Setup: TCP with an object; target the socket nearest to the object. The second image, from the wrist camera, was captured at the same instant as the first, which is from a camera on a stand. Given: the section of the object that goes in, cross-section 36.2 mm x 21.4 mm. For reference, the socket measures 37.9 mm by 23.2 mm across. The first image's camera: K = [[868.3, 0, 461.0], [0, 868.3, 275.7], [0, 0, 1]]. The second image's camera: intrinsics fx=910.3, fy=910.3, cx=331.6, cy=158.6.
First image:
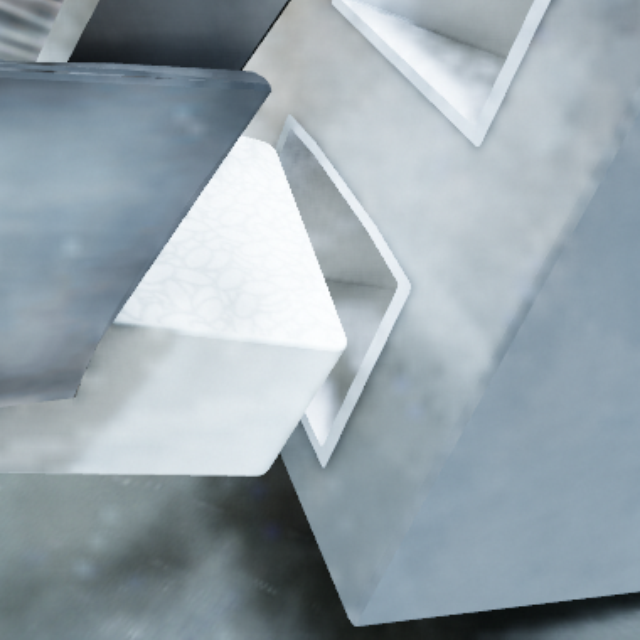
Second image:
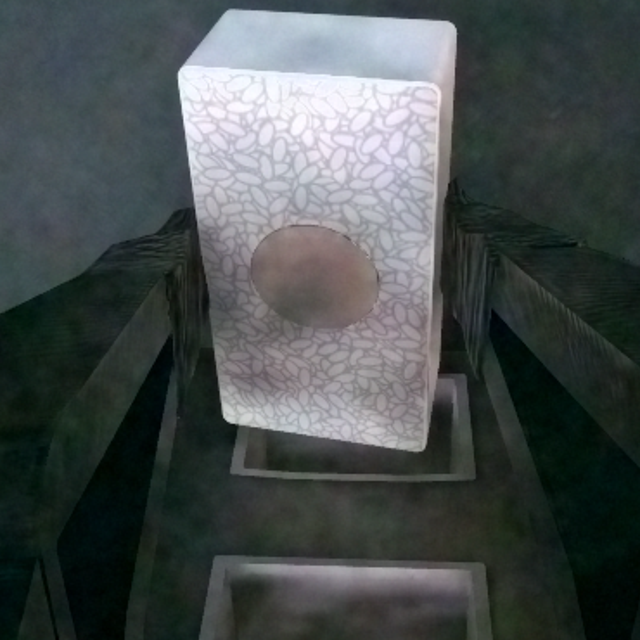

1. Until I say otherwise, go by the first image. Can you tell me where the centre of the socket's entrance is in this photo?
(305, 271)
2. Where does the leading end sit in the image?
(274, 299)
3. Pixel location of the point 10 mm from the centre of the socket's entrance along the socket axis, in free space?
(228, 260)
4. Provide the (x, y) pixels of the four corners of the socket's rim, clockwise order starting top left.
(292, 123), (401, 279), (321, 447), (237, 266)
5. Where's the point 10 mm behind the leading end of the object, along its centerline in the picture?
(192, 288)
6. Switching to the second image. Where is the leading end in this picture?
(334, 394)
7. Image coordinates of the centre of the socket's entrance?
(354, 422)
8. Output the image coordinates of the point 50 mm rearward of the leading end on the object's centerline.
(324, 162)
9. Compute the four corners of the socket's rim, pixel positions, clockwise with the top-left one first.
(258, 375), (455, 378), (463, 476), (242, 471)
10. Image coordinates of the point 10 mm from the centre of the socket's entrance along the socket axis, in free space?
(353, 382)
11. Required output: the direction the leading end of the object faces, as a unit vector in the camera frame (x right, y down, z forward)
[0.03, 0.85, 0.53]
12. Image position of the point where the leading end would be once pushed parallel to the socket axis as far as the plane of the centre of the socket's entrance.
(335, 412)
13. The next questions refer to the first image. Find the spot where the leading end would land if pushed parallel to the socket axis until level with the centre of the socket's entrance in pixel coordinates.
(307, 303)
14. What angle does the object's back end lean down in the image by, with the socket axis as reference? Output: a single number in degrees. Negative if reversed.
-1
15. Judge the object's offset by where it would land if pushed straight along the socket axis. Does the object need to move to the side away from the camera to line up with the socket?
Yes
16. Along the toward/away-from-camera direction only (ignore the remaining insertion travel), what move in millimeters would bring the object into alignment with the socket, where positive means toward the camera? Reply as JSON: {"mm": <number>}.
{"mm": -2}
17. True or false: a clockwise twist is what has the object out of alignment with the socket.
True
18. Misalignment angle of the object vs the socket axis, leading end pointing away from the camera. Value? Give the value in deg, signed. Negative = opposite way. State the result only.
1
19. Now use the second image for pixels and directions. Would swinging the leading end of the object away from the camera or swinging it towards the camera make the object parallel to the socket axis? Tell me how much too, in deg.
towards, 1°
